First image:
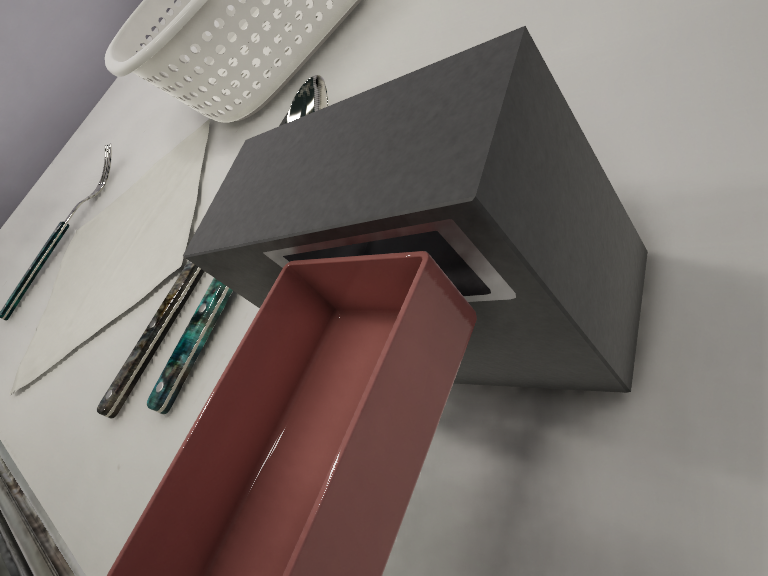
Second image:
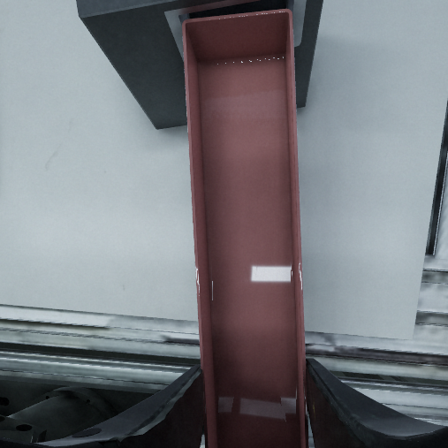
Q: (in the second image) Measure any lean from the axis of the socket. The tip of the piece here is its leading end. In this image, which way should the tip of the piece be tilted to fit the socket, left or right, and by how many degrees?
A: Left, 3 degrees
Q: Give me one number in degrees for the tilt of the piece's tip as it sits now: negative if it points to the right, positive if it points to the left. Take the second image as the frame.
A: -3°
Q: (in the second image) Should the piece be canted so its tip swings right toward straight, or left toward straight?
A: Left
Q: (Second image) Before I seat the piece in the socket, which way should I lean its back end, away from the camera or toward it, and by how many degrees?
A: Away from the camera, by 4 degrees.
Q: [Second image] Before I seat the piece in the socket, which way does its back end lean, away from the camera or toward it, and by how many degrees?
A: Toward the camera, by 4 degrees.
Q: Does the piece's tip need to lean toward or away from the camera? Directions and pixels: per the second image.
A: It needs to lean toward the camera.
